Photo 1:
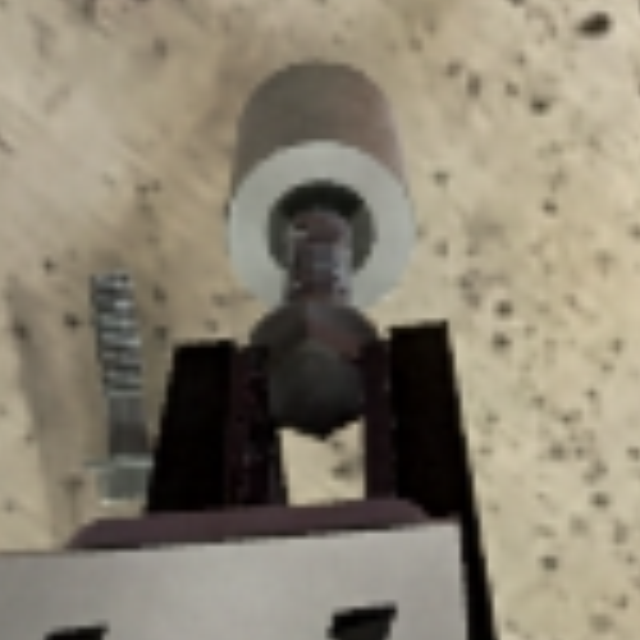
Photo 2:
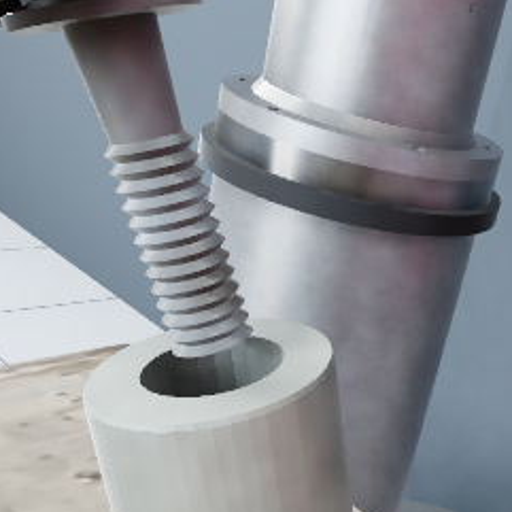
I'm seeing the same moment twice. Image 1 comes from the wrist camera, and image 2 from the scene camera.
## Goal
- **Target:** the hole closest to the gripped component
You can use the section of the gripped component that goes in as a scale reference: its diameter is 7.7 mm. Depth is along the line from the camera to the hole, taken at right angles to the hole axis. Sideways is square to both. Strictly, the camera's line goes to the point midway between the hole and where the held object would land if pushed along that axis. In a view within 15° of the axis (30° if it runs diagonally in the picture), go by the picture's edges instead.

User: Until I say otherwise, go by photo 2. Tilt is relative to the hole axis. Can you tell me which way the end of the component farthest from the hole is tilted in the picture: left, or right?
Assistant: Left

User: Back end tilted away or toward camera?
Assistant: away

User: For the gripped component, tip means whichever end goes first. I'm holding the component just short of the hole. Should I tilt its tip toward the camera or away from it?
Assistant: Away from the camera.

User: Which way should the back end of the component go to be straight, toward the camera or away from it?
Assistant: Toward the camera, by 4°.
